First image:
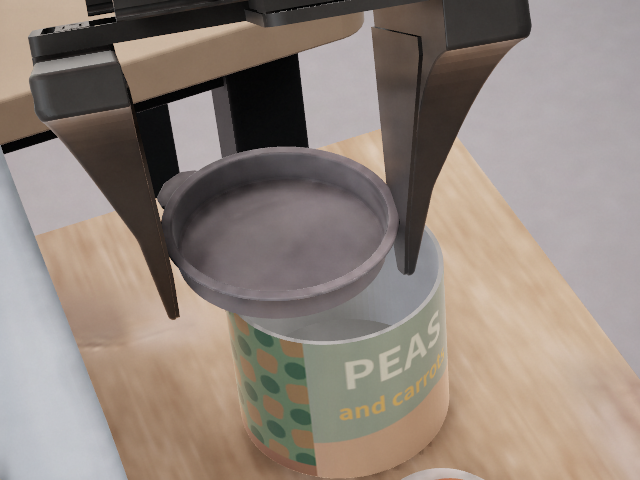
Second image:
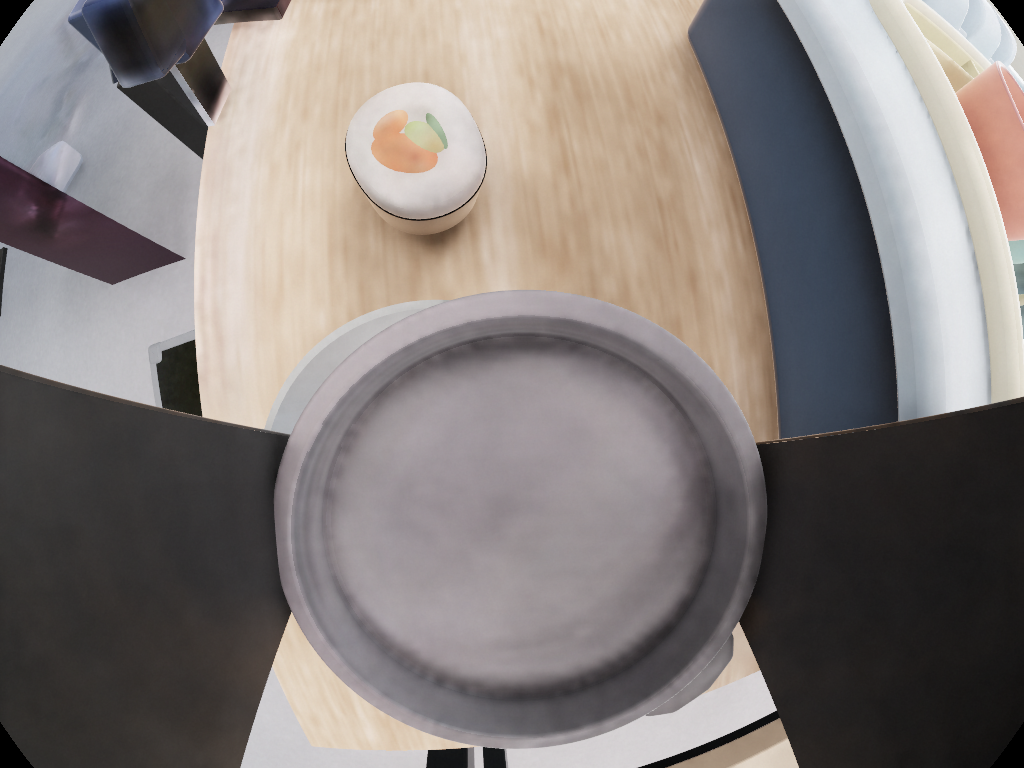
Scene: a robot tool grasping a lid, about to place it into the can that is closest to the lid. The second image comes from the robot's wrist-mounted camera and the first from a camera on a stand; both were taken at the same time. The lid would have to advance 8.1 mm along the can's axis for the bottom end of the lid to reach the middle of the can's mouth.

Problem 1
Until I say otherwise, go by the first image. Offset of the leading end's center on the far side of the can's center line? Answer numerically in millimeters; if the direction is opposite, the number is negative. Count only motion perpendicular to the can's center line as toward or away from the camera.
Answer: 1.9
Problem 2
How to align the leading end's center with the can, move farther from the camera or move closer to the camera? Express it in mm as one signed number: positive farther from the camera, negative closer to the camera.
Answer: -1.9
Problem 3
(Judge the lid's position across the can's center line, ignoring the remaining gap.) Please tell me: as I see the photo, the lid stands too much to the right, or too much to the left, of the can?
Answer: Too much to the left
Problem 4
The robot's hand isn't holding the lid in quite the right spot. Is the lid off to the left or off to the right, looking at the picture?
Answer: It's off to the left.
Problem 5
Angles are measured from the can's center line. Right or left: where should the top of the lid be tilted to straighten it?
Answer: left
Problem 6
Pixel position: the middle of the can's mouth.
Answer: [331, 267]
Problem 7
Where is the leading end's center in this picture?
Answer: [281, 247]
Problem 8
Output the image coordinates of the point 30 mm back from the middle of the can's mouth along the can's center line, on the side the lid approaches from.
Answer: [322, 185]
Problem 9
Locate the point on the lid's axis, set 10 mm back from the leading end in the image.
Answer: [279, 219]
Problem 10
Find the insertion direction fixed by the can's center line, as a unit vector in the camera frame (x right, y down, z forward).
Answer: [0.09, 0.75, 0.65]
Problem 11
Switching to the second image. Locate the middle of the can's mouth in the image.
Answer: [437, 500]
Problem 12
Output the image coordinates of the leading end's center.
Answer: [523, 540]
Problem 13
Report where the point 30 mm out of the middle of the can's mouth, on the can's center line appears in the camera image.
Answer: [408, 588]
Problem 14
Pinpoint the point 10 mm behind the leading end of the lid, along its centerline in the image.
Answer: [527, 569]
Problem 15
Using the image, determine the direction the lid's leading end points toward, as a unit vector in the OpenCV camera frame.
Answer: [-0.03, -0.01, 1.00]
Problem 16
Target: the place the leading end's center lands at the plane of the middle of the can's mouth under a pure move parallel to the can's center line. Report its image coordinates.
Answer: [517, 522]
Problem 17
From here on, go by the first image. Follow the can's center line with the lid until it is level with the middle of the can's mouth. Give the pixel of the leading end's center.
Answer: [284, 268]
